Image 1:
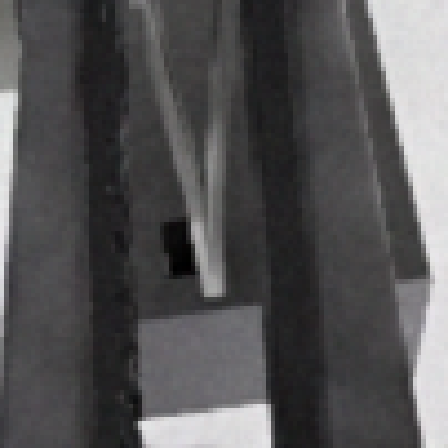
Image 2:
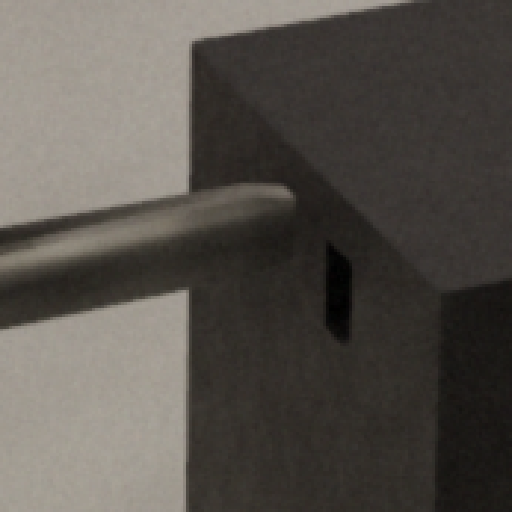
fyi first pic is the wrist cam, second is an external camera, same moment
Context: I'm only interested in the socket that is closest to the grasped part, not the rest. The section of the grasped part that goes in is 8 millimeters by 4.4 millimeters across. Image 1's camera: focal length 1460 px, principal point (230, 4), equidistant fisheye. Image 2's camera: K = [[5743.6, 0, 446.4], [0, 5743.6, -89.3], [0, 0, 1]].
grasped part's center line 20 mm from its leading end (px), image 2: (78, 263)
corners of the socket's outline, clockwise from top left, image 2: (326, 238), (352, 264), (350, 353), (324, 326)
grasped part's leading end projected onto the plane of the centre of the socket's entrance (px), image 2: (322, 214)
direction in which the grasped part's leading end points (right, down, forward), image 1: [0.03, 0.58, 0.81]
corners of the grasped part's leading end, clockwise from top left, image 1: (201, 254), (220, 252), (224, 297), (204, 299)
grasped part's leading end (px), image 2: (288, 221)
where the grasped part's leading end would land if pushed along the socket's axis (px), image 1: (214, 285)
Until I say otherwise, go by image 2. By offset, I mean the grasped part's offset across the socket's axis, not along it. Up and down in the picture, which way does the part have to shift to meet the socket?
Down
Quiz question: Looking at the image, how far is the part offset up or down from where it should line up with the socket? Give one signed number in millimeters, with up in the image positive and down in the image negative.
+7.3 mm
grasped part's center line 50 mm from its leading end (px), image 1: (192, 73)
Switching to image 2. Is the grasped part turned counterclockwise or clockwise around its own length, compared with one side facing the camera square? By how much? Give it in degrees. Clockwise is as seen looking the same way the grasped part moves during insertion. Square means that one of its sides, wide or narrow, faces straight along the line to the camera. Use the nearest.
clockwise, 34 degrees
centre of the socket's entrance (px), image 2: (338, 295)
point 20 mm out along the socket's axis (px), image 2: (131, 338)
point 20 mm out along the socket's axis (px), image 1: (170, 179)
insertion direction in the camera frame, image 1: [0.04, 0.57, 0.82]
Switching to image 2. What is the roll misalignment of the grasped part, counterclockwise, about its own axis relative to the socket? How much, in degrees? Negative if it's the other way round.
-4
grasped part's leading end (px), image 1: (212, 275)
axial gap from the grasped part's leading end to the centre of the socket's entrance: 3.3 mm
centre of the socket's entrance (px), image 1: (182, 247)
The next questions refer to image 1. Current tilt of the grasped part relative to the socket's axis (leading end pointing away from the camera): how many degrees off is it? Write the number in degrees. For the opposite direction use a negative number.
-1
